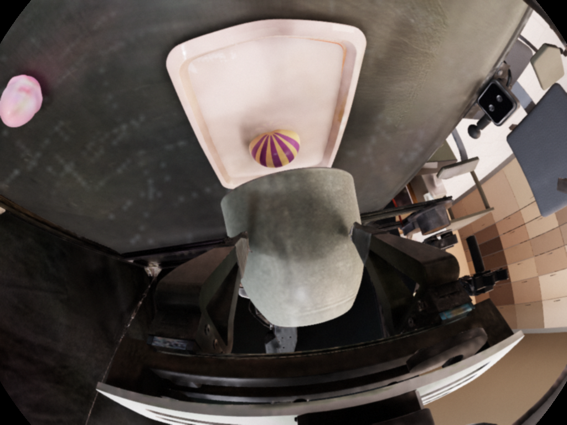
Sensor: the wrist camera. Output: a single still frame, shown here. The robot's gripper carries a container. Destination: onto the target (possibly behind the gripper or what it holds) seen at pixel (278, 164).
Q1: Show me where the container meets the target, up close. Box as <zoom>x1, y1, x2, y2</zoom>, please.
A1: <zoom>160, 100, 370, 310</zoom>
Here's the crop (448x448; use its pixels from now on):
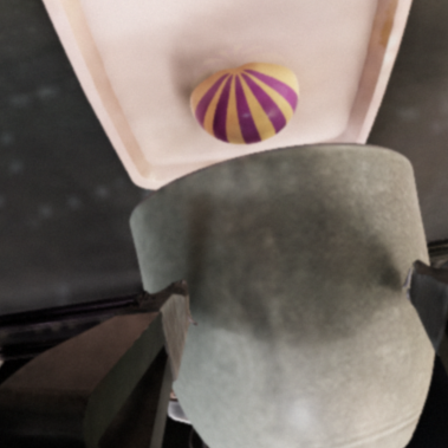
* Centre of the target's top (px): (253, 136)
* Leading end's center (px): (273, 200)
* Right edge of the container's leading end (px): (409, 175)
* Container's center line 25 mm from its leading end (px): (284, 256)
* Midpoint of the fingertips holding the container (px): (300, 283)
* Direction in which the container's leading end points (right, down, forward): [-0.18, -0.96, 0.21]
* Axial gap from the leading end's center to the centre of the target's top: 41.0 mm
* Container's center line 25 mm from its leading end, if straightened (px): (284, 253)
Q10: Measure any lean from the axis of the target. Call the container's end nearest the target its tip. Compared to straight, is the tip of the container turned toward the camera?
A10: Yes
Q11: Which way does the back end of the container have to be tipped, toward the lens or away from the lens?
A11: Toward the lens
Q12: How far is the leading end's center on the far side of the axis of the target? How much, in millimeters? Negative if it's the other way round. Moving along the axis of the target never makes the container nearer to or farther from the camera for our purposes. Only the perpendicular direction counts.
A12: -8.9
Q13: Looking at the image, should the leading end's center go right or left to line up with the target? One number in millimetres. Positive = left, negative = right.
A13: 3.3
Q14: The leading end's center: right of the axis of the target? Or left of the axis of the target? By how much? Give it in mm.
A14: 3.3 mm right
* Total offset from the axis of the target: 9.5 mm
